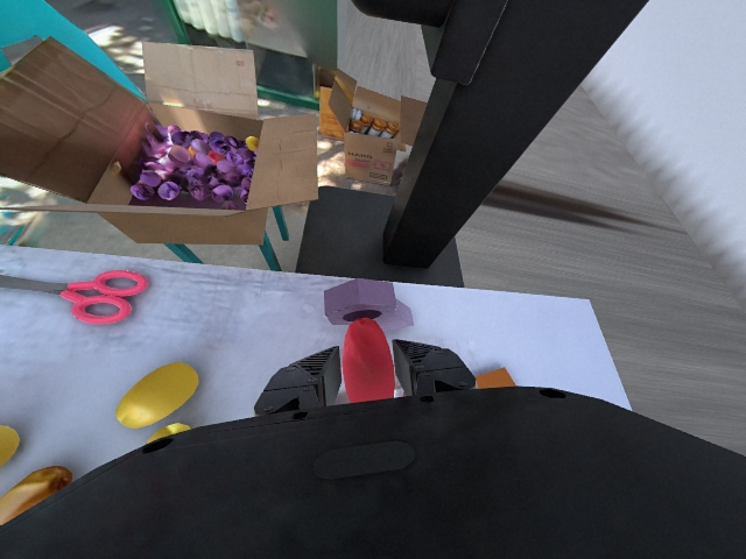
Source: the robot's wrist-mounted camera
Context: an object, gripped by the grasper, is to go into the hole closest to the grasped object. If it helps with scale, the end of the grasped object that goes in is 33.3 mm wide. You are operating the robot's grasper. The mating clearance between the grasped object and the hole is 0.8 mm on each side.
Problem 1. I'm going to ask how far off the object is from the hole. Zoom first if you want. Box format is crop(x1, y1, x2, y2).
crop(290, 300, 430, 440)
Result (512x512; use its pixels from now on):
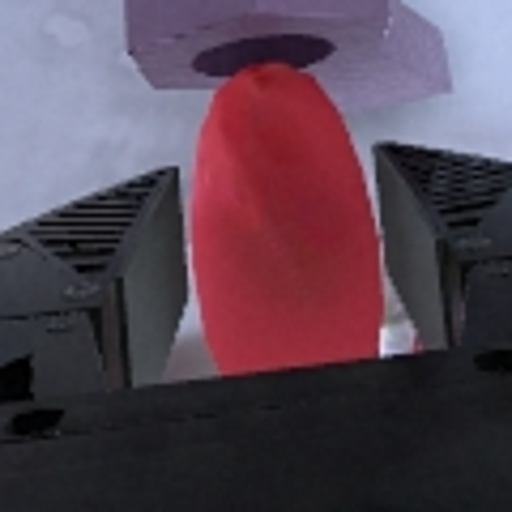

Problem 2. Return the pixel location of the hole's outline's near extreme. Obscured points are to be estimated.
[260, 36]

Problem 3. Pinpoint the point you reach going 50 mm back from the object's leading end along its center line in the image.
[292, 308]

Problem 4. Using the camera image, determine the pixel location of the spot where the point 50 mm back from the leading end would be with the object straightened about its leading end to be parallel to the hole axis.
[291, 309]

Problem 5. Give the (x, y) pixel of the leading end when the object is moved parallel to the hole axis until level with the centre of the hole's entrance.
[261, 50]

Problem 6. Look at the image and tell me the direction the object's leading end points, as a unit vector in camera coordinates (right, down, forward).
[-0.14, -0.89, 0.42]

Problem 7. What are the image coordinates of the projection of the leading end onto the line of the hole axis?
[265, 74]

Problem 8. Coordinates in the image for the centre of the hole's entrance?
[263, 57]

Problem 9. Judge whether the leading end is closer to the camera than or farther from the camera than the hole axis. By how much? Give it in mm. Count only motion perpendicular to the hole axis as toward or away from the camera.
Can't tell exactly from this view: probably between 12.0 mm closer and 4.0 mm farther. A closer look or another angle would help.

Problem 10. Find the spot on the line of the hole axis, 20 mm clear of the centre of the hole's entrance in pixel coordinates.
[273, 143]

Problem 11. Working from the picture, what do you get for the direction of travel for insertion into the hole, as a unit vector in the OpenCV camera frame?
[-0.13, -0.90, 0.42]

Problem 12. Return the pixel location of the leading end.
[263, 67]
